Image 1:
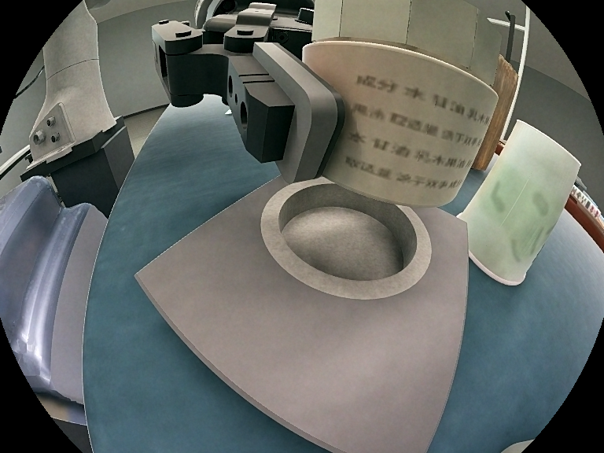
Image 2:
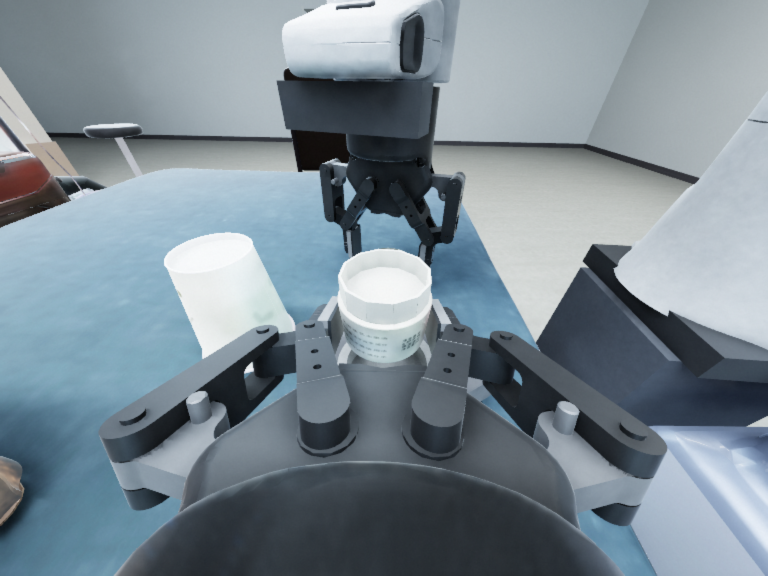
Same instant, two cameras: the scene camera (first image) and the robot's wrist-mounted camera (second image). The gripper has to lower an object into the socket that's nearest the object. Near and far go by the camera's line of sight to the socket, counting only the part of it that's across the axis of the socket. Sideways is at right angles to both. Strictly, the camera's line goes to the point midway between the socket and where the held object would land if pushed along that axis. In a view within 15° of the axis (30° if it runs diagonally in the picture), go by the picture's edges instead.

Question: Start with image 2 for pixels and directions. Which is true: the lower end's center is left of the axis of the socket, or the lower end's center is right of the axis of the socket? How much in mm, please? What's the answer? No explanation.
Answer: Left, 2.2 mm

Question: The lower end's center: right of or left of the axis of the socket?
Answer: Left

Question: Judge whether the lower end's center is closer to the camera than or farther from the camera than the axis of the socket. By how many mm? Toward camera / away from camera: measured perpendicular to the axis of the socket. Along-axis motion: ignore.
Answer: Farther, 4.3 mm

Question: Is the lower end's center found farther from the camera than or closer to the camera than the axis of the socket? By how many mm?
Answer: Farther, 4.3 mm
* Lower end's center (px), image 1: (381,161)
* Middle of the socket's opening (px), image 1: (350,220)
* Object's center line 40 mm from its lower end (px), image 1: (407,30)
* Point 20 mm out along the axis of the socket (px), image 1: (363,173)
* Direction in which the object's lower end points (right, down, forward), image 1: [-0.07, 0.75, 0.66]
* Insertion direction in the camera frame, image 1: [-0.07, 0.74, 0.67]
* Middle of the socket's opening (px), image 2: (386,361)
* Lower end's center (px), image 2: (384,330)
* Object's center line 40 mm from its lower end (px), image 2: (385,279)
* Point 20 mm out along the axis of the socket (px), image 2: (387,342)
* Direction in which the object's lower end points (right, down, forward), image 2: [-0.01, 0.78, 0.63]
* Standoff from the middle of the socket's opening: 26.1 mm
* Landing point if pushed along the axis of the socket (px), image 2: (383,356)
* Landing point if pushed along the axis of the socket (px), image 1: (362,226)

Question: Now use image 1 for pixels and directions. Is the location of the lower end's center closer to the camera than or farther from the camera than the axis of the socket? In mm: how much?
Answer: Closer, 1.2 mm

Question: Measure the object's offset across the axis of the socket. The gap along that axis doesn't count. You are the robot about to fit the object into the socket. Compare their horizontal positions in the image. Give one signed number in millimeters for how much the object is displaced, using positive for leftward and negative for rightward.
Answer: -4.6 mm
